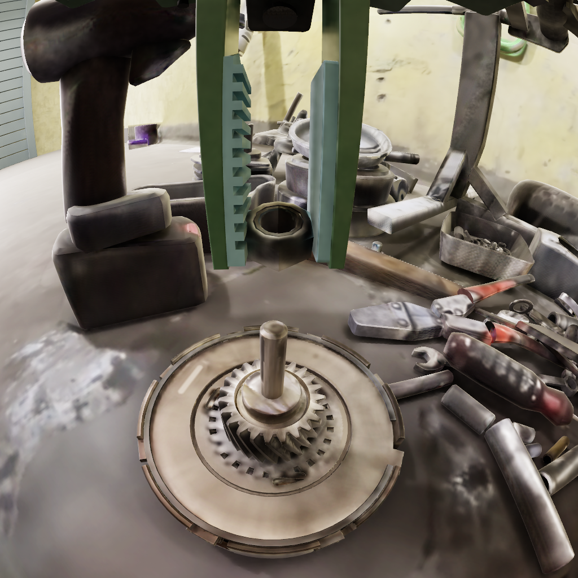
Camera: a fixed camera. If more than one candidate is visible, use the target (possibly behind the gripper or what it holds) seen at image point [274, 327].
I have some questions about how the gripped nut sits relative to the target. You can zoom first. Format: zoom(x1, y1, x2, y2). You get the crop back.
zoom(160, 190, 370, 400)
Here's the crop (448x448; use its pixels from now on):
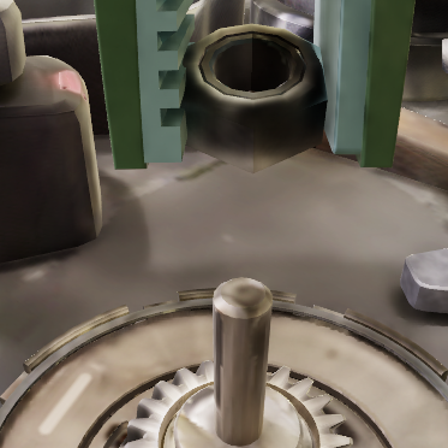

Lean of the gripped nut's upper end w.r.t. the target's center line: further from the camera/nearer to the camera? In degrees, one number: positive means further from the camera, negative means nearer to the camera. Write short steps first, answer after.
If it were straight, the gripped nut would be seen about 64° from end-on
It's seen about 47° from end-on
Its upper end leans 64 - 47 = 17° nearer to the camera, so its bottom points further from the camera
Answer: -17

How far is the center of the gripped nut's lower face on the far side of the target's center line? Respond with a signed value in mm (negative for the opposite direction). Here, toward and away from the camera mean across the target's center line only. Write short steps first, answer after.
Bottom at [251, 115], target at [243, 292]
Gap along the axis ≈ 29.2 mm
Pushed straight on, it lands at [244, 291]
Its miss has a component of 1.1 px further from the camera
Scale that way ≈ 4.42 px/mm
Offset = 1.1 / 4.42 = 0.2 mm
Answer: 0.2

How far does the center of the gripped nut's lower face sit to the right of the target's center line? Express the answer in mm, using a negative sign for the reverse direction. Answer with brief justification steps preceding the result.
Bottom at [251, 115], target at [243, 292]
Gap along the axis ≈ 29.2 mm
Pushed straight on, it lands at [244, 291]
Its miss has a component of 1.3 px to the right
Scale that way ≈ 6.61 px/mm
Offset = 1.3 / 6.61 = 0.2 mm
Answer: 0.2
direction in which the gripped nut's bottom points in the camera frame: [-0.04, 0.61, 0.79]
